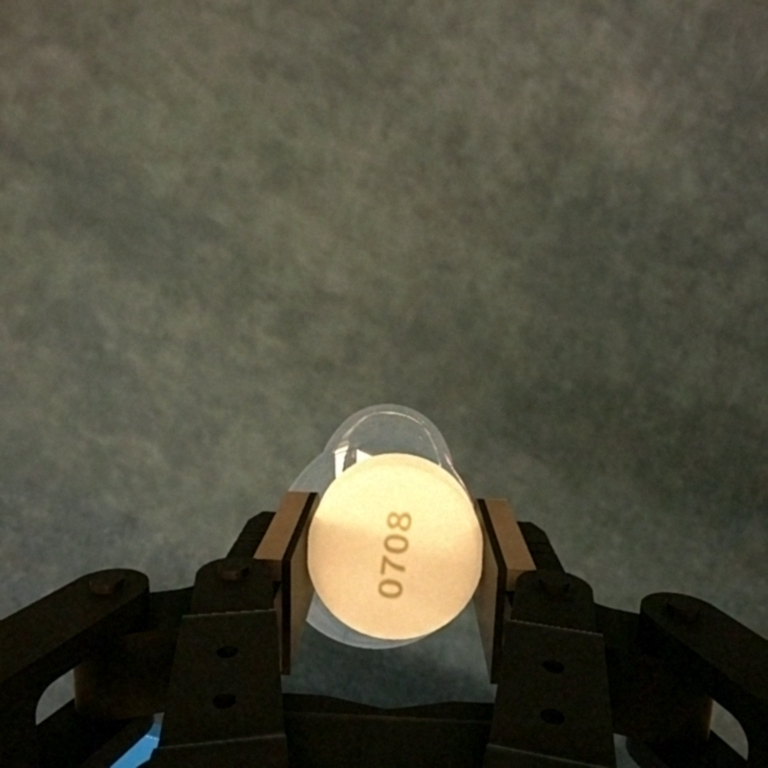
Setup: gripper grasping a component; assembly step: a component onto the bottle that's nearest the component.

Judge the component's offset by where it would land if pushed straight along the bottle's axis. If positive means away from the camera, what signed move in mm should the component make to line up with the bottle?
+16 mm

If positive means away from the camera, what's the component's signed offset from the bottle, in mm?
-16 mm

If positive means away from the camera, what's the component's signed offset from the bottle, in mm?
-16 mm

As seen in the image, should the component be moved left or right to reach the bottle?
Left
